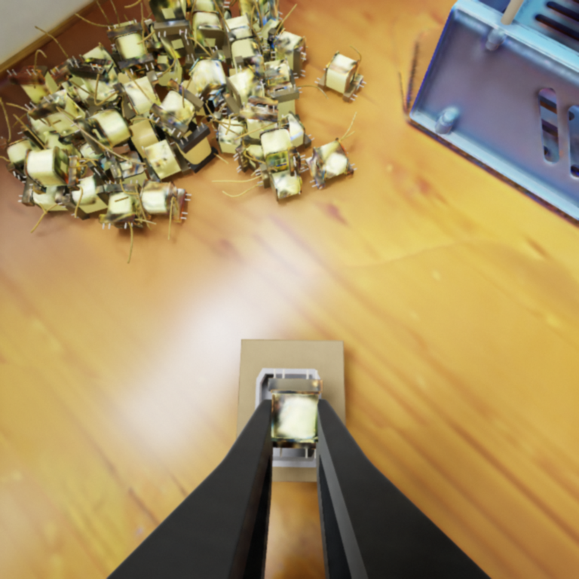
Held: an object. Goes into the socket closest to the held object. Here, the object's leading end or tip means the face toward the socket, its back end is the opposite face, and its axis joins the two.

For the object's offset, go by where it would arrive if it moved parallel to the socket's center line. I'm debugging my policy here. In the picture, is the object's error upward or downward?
Upward
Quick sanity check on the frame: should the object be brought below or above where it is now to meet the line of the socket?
Below
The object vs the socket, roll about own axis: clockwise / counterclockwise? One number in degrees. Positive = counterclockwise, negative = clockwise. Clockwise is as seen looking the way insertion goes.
-1
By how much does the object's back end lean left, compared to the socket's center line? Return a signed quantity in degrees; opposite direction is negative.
0
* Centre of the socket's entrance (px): (288, 416)
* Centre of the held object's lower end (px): (294, 411)
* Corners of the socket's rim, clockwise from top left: (260, 373), (317, 374), (318, 461), (256, 460)
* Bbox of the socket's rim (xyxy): [256, 373, 318, 461]
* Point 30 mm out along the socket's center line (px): (285, 423)
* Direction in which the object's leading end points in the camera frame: [0.01, 0.25, 0.97]
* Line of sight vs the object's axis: 5°
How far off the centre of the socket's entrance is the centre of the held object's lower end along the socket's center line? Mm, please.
Can't tell exactly from nearly end-on: roughly 16 to 31 mm. A side view would help.
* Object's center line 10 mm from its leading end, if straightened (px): (294, 413)
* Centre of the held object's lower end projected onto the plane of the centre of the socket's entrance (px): (295, 407)
